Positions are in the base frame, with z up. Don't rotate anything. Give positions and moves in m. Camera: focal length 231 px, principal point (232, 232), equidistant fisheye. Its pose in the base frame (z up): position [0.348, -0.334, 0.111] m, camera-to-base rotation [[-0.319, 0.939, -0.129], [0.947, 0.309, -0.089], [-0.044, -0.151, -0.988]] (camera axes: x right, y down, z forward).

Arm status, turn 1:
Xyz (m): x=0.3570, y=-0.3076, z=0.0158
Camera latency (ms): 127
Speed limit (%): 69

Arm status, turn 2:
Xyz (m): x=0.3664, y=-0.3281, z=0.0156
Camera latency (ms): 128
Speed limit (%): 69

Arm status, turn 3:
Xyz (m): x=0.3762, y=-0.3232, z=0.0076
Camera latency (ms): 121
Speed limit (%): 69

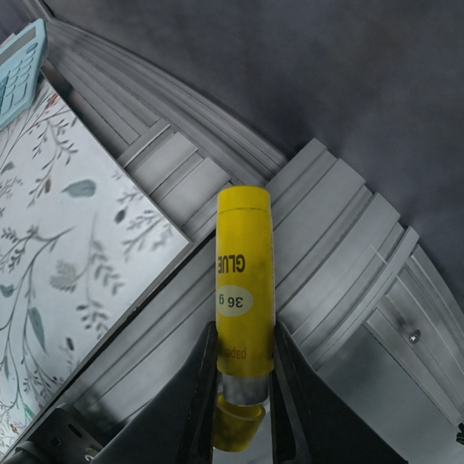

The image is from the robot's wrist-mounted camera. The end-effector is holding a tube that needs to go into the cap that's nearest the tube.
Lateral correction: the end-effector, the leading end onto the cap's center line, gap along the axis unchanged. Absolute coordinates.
x=0.3765, y=-0.3229, z=0.0022
